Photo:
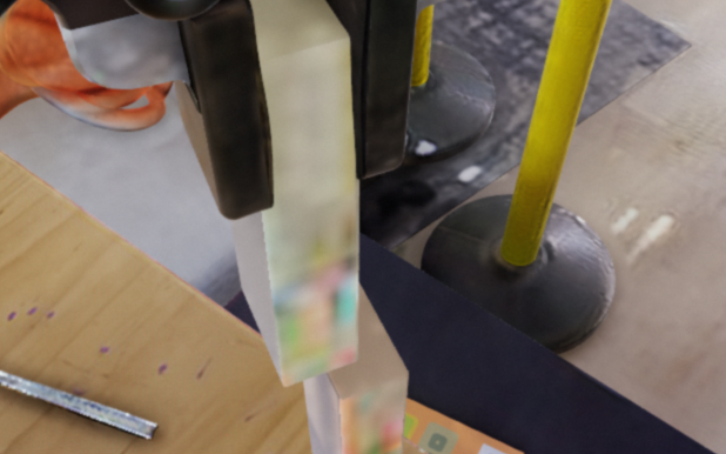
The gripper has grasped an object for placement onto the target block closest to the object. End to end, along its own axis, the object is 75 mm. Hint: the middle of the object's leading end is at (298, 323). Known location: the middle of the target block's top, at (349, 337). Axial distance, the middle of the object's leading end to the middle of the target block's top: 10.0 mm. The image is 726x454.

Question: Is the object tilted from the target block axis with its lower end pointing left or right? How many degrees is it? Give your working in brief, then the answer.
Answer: Lower end at (298, 323)
50 mm back along its center line: (281, 137)
If it were straight, that would be at (278, 141)
The difference has a component of 3.4 px right
At about 6.76 px/mm, that's 3.4 / 6.76 = 0.5 mm
Its top leans asin(0.5 / 50) = 1° that way, so its lower end points left
Answer: left, 1°
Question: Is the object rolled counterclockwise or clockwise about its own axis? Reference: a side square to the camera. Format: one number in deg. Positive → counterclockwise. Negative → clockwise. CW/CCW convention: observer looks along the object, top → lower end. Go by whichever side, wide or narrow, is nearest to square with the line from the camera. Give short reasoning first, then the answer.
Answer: Across its lower end, its midline runs from (261, 336) to (334, 310)
Square to the camera, that would run from (259, 327) to (336, 319)
So it's rolled about 16° counterclockwise
Answer: 16
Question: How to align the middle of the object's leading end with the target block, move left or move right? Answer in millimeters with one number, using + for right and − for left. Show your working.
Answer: Lower end at (298, 323), target block at (349, 337)
Gap along the axis ≈ 10.0 mm
Pushed straight on, it lands at (301, 350)
Its miss has a component of 49.6 px left
Scale that way ≈ 4.93 px/mm
Offset = 49.6 / 4.93 = 10.1 mm
Answer: 10.1
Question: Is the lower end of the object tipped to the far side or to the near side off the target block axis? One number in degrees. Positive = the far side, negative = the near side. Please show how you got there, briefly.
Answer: Lower end at (298, 323)
50 mm back along its center line: (281, 137)
If it were straight, that would be at (278, 141)
The difference has a component of 4.5 px to the far side
At about 4.9 px/mm, that's 4.5 / 4.9 = 0.9 mm
Its top leans asin(0.9 / 50) = 1° that way, so its lower end points to the near side
Answer: -1
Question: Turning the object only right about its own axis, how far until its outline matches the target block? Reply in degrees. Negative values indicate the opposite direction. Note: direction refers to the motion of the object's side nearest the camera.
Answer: 1
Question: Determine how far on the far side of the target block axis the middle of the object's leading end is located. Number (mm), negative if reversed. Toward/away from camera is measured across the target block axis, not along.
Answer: -2.2
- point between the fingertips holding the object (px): (292, 144)
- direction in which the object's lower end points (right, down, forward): [0.02, 0.60, 0.80]
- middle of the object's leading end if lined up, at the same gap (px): (349, 310)
